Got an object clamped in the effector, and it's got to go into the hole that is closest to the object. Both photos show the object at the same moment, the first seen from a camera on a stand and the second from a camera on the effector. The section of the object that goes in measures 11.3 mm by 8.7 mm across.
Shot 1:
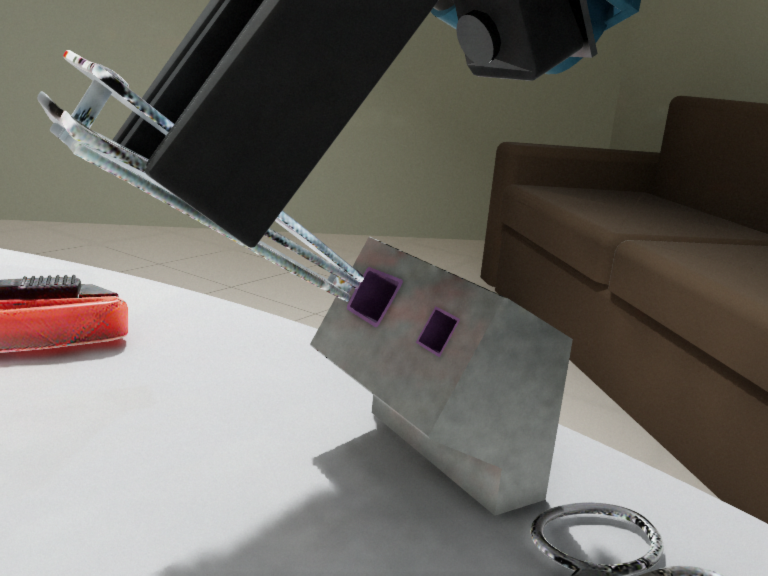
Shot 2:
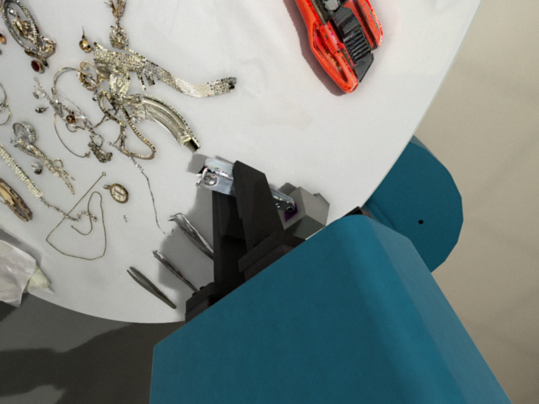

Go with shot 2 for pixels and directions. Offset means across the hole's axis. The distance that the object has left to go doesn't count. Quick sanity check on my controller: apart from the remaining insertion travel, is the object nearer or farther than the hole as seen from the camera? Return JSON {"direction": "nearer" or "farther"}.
{"direction": "nearer"}
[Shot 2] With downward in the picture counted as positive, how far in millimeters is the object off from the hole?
-4.4 mm
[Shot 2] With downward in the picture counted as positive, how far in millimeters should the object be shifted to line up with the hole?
+4.4 mm
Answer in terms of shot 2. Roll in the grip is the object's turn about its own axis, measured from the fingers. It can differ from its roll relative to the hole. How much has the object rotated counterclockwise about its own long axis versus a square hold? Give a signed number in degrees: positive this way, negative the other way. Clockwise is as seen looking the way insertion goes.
-5
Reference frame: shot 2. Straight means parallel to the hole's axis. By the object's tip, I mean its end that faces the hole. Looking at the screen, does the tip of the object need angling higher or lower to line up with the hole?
Lower
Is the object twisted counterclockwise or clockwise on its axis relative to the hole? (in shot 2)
clockwise
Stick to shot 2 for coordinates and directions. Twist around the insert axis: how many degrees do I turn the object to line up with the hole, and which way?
4°, counterclockwise
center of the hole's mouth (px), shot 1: (373, 294)
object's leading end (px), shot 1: (353, 287)
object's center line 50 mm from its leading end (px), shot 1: (182, 174)
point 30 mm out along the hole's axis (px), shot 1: (270, 238)
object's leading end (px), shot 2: (292, 206)
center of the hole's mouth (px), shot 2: (290, 212)
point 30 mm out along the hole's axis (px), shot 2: (262, 195)
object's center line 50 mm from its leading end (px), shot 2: (238, 183)
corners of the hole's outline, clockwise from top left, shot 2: (284, 211), (295, 202), (297, 212), (285, 221)
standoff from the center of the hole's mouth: 2.5 mm
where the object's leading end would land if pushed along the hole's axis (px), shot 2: (295, 208)
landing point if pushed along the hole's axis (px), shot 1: (361, 291)
